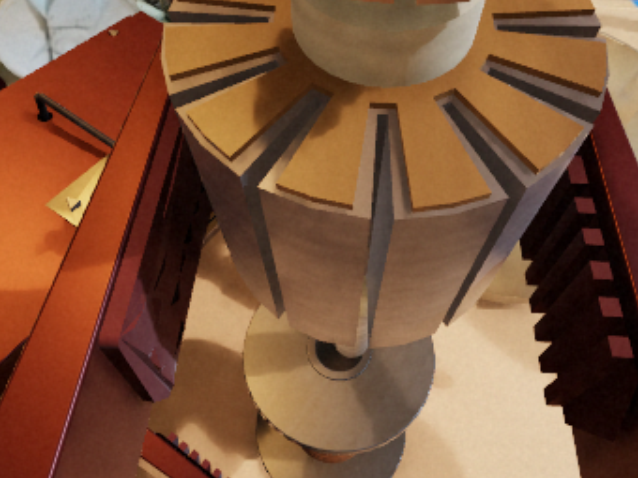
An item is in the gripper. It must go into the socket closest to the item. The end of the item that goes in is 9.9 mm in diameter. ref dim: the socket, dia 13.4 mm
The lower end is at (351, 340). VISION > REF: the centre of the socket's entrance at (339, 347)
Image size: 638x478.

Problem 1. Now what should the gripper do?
Tilt the item's tail end 11 deg further from the camera, pivoting on its lower end. Move the item 3.2 mm to the left and 1.8 mm nearer to the camera. Then slide it straight in.

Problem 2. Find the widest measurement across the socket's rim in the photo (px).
48 px

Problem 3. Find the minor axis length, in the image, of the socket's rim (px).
45 px

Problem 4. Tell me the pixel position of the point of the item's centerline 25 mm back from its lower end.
(354, 312)

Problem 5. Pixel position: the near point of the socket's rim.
(336, 370)

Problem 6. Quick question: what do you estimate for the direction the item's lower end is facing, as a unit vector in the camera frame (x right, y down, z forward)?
[0.00, 0.54, 0.84]

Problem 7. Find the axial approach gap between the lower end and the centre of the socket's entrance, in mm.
1.7 mm

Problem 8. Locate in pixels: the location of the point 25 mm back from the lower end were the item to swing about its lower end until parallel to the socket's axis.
(357, 295)

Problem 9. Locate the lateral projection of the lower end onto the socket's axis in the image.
(339, 345)

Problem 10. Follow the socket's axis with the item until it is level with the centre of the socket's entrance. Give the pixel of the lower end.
(351, 343)
